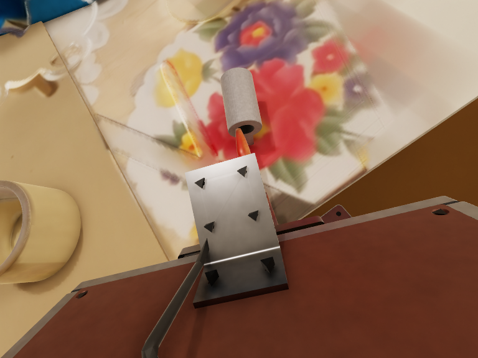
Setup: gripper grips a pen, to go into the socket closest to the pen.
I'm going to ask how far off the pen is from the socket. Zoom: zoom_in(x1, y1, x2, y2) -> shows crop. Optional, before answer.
zoom_in(170, 90, 270, 190)
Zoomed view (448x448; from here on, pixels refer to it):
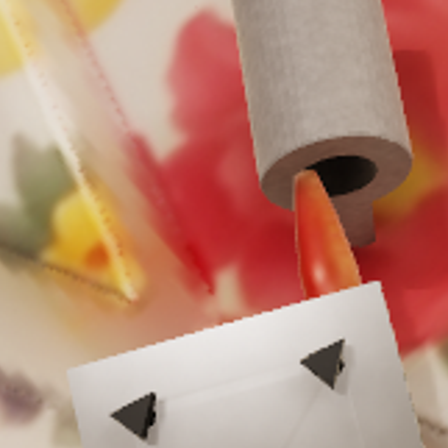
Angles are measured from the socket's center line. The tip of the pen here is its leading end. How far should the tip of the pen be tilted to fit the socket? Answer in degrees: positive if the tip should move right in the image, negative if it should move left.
+3.8°
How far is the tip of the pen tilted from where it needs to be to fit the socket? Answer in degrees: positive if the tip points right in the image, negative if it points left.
-3.8°
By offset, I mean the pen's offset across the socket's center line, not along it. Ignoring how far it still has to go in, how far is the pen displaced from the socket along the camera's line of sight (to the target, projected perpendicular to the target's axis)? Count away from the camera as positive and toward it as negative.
-4.8 mm
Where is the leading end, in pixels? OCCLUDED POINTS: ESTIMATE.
(305, 176)
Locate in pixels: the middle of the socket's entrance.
(337, 176)
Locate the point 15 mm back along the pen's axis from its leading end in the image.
(323, 248)
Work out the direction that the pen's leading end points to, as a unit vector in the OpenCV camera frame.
[-0.22, -0.94, 0.27]
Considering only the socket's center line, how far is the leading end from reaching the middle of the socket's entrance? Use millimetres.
1.3 mm
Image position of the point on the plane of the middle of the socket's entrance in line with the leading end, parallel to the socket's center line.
(304, 170)
